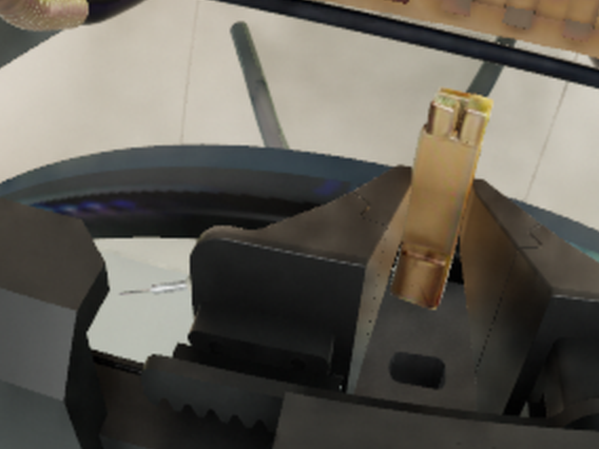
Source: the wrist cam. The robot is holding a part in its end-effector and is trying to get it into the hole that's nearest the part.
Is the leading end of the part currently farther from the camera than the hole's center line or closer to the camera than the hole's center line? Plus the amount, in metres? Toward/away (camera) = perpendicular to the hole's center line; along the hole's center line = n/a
0.0017 m closer
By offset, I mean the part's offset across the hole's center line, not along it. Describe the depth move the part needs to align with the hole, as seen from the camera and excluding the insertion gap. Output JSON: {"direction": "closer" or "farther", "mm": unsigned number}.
{"direction": "farther", "mm": 1.7}
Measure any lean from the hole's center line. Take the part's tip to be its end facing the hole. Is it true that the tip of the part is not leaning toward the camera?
Yes
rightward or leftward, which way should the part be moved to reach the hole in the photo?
rightward
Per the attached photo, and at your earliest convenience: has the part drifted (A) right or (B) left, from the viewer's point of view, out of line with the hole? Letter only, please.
B
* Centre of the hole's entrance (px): (417, 370)
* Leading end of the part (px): (416, 294)
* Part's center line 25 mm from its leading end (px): (432, 227)
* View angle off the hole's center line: 46 degrees
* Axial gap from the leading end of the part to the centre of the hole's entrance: 0.0312 m
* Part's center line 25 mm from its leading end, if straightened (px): (433, 223)
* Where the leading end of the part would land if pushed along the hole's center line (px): (398, 369)
